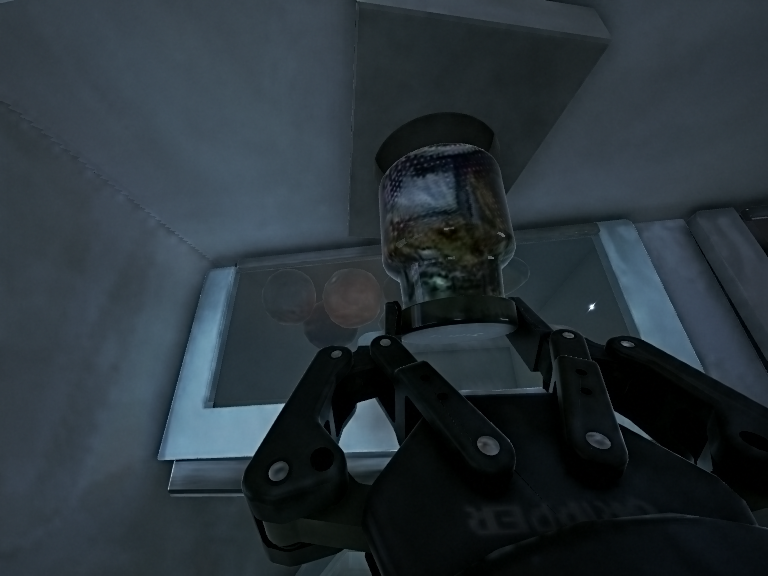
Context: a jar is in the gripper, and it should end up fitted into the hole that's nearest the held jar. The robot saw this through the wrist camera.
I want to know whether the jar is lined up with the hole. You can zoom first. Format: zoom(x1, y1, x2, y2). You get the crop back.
zoom(240, 20, 620, 400)
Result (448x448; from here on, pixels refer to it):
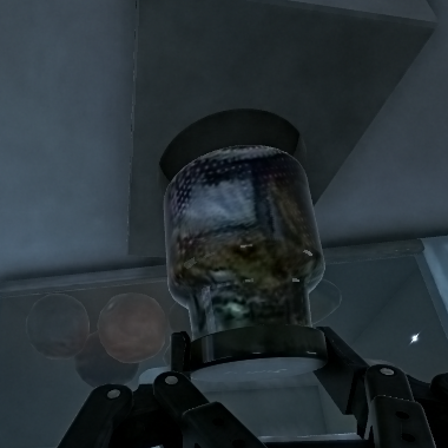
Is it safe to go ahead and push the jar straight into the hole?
No. Swing the jar's rear end 6.9° toward the viewer, pivoting on its leading end. Shift the jar 5.2 mm toward the viewer. Then push it straight in.
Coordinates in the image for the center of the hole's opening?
(230, 177)
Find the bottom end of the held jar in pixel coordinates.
(232, 193)
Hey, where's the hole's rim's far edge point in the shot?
(236, 223)
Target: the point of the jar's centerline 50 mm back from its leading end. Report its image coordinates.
(244, 284)
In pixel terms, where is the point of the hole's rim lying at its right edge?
(306, 161)
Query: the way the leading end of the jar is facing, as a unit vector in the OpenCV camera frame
[-0.05, -0.95, 0.32]
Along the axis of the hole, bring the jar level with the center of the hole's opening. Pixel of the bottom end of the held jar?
(231, 185)
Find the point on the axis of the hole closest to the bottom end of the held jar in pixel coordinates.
(231, 186)
